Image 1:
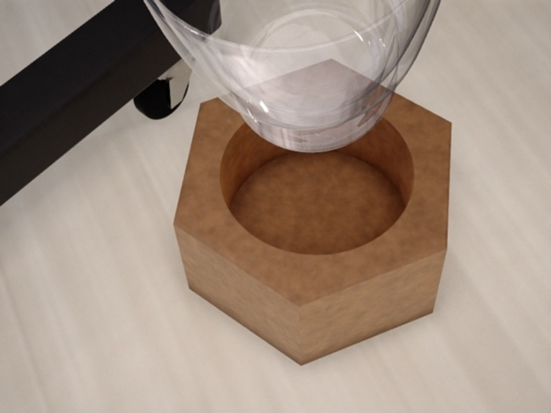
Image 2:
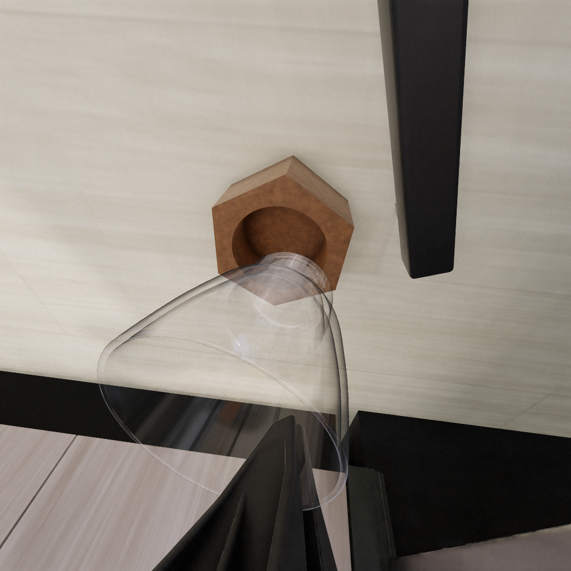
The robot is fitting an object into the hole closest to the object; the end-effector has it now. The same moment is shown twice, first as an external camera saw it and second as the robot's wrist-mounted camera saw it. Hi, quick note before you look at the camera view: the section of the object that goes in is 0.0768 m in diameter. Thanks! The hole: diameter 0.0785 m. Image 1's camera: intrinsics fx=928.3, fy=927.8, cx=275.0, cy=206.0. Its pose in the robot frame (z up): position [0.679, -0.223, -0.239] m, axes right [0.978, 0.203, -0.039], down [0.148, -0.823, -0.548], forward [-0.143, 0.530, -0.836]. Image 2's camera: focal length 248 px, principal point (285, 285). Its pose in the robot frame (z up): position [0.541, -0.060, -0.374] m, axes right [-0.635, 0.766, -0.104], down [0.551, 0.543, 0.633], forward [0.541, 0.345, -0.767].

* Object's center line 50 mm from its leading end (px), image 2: (264, 339)
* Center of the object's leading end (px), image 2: (288, 292)
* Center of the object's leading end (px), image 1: (314, 78)
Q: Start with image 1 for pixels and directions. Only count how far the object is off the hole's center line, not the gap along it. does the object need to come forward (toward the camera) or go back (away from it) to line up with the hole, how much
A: forward, 13.1 mm
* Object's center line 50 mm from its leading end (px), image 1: (302, 6)
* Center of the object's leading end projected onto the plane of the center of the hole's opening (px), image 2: (293, 259)
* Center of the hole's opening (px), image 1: (316, 170)
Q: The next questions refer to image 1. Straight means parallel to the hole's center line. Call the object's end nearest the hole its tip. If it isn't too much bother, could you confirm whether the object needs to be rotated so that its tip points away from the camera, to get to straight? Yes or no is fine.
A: No
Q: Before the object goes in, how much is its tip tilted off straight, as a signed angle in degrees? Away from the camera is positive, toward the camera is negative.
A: +14°
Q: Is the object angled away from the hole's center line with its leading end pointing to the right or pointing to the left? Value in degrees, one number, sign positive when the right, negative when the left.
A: +4
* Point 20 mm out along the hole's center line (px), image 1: (316, 140)
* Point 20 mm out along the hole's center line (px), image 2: (275, 267)
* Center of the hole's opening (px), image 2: (279, 253)
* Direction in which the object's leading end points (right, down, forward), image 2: [0.27, -0.47, 0.84]
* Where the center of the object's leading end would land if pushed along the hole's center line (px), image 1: (314, 145)
